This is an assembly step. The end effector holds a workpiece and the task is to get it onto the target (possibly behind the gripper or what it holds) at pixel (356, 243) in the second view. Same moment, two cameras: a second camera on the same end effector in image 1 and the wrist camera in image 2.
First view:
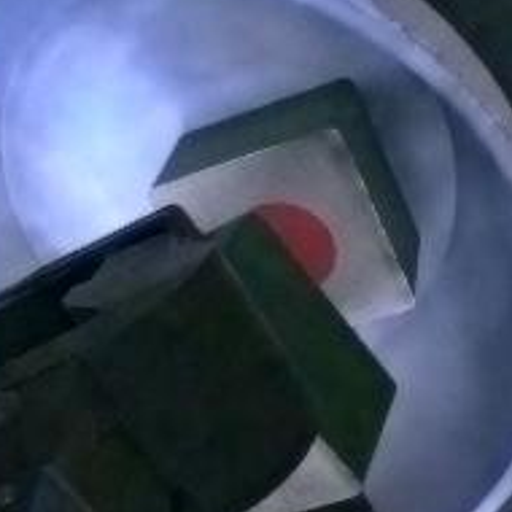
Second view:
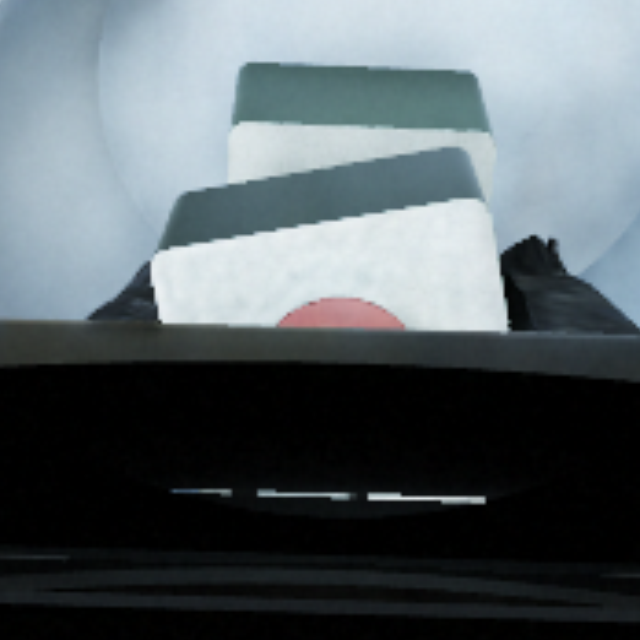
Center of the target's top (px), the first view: (281, 252)
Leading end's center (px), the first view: (246, 337)
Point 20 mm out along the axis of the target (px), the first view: (260, 318)
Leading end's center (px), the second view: (344, 301)
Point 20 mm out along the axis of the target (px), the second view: (361, 324)
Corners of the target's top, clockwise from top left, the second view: (227, 123), (499, 133), (475, 355), (223, 347)
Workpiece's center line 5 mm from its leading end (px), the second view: (344, 316)
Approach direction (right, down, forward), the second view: [0.00, -0.39, 0.92]
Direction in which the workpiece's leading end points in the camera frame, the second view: [0.01, -0.21, 0.98]
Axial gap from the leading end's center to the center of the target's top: 20 mm
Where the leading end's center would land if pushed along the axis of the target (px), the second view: (341, 221)
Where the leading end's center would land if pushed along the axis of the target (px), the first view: (268, 268)
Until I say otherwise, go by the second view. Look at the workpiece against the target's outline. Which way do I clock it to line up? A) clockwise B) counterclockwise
A
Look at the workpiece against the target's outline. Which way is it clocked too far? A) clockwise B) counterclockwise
B
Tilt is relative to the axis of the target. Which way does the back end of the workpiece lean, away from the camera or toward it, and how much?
Toward the camera, 10.8 degrees.
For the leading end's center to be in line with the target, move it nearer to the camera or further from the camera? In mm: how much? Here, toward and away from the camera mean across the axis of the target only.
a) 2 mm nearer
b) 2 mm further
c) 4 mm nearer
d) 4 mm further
d
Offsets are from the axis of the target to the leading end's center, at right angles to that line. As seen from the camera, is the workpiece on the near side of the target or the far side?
near
